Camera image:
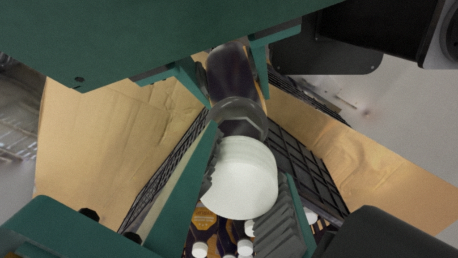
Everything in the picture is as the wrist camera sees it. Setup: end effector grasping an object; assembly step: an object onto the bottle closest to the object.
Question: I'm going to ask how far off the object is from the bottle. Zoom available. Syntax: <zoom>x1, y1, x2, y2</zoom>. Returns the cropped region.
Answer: <zoom>180, 70, 310, 200</zoom>
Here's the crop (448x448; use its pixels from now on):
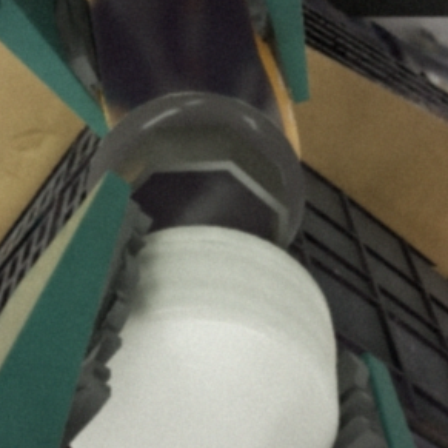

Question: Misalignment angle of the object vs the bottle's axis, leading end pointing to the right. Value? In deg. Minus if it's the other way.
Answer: 4

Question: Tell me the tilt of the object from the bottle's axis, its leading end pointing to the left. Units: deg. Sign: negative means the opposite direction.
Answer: -4

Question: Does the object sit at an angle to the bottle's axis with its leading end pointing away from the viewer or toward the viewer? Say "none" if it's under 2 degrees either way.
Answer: toward

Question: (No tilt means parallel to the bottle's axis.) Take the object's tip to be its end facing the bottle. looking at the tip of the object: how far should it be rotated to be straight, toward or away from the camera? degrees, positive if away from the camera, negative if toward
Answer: +3°

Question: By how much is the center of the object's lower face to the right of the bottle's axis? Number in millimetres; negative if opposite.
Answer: 1.8

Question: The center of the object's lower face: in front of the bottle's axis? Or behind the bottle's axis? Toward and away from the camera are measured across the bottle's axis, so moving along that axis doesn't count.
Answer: behind

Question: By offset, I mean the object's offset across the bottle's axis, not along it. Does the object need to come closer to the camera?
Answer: Yes.
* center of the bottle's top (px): [194, 248]
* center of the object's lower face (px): [205, 330]
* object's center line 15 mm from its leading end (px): [196, 402]
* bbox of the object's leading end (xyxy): [82, 223, 331, 422]
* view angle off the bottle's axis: 30 degrees
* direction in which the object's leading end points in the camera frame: [0.11, -0.49, 0.87]
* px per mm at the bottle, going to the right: 6.4
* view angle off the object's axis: 39 degrees
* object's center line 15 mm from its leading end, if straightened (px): [204, 398]
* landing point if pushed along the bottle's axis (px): [205, 287]
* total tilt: 5 degrees
